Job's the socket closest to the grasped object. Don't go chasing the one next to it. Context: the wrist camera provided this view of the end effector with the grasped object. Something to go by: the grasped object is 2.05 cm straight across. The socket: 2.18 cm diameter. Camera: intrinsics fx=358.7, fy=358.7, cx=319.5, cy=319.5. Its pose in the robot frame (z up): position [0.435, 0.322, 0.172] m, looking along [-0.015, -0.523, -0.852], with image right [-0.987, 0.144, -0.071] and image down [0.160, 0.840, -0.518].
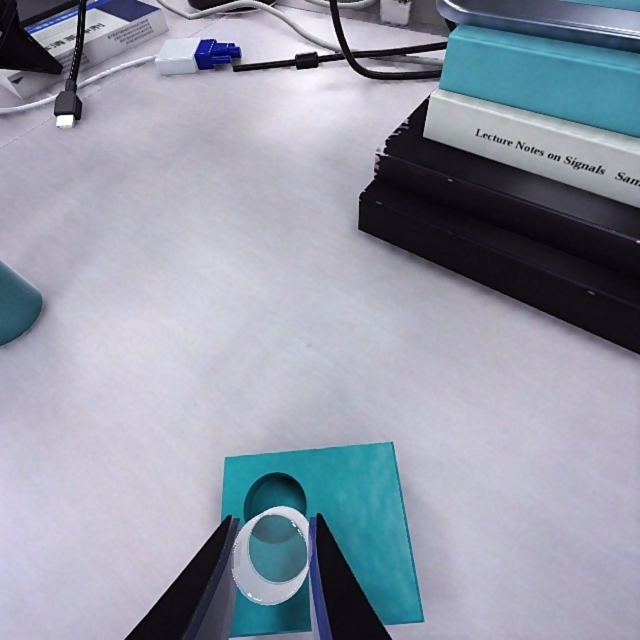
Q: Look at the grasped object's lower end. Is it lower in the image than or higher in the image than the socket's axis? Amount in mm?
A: Lower, 10.8 mm
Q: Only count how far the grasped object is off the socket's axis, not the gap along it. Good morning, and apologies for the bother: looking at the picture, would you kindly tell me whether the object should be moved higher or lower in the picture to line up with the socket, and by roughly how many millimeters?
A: Higher, by 10.8 mm
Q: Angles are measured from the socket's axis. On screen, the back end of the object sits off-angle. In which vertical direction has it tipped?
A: Down
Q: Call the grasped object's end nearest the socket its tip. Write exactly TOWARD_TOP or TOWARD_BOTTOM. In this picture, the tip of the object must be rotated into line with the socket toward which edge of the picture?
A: TOWARD_BOTTOM
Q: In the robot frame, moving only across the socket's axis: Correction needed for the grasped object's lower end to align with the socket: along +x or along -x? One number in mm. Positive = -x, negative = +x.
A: -2.3
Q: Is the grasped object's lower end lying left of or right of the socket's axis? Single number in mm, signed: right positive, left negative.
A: 3.9
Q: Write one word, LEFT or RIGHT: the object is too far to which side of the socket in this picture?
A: RIGHT
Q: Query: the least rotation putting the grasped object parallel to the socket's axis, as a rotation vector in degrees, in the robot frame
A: [6, 3, 0]
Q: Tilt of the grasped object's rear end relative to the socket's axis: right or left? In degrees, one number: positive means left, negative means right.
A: -4
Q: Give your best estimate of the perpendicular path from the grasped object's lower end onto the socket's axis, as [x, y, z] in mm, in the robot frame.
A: [2.3, -11.2, 0.0]
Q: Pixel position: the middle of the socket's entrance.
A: [274, 506]
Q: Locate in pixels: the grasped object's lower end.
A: [280, 544]
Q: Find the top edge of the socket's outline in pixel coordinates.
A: [276, 472]
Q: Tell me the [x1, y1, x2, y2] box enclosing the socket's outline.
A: [243, 472, 306, 544]
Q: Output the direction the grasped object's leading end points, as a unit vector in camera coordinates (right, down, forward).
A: [0.00, 0.44, 0.90]
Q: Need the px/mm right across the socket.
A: 2.9
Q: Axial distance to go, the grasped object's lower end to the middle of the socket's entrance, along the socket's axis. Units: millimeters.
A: Unclear from nearly end-on: about 2 to 17 mm. A side view would help.
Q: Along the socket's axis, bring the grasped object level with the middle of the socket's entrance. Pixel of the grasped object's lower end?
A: [284, 543]
